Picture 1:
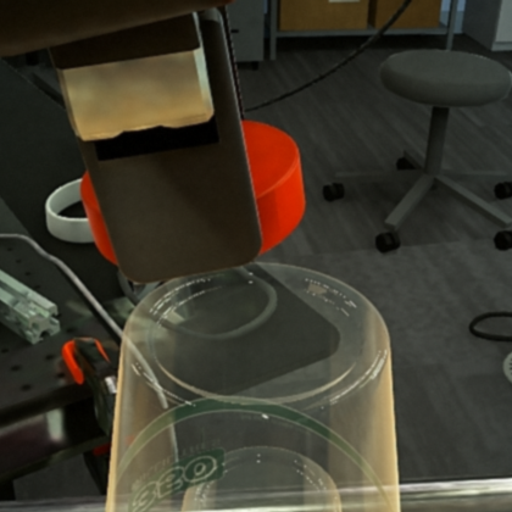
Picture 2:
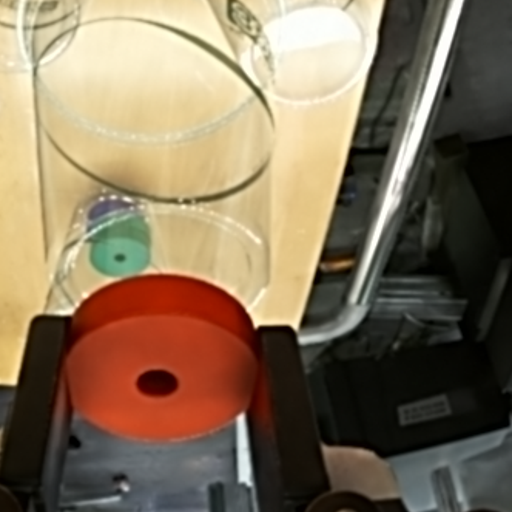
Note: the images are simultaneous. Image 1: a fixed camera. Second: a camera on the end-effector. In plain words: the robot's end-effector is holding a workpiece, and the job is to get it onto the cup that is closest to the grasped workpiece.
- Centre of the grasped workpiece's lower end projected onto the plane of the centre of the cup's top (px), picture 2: (157, 241)
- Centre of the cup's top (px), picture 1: (256, 337)
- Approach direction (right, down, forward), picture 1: [-0.04, 0.84, 0.54]
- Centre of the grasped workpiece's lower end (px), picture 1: (200, 216)
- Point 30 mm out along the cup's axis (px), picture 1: (259, 198)
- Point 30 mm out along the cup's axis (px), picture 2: (163, 384)
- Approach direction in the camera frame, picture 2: [-0.03, -0.61, 0.79]
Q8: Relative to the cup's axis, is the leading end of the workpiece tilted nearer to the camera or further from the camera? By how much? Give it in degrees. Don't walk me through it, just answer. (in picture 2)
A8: 9.3° further
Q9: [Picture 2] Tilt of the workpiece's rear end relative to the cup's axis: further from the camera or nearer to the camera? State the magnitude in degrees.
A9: 9.3° nearer
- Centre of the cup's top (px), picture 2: (159, 271)
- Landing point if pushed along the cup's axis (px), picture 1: (204, 341)
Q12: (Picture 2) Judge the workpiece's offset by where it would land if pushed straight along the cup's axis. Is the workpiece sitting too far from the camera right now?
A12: No
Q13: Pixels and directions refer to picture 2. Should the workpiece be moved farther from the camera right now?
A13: Yes
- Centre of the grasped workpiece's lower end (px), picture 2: (160, 343)
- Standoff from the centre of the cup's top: 27.0 mm
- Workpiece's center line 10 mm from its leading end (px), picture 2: (160, 382)
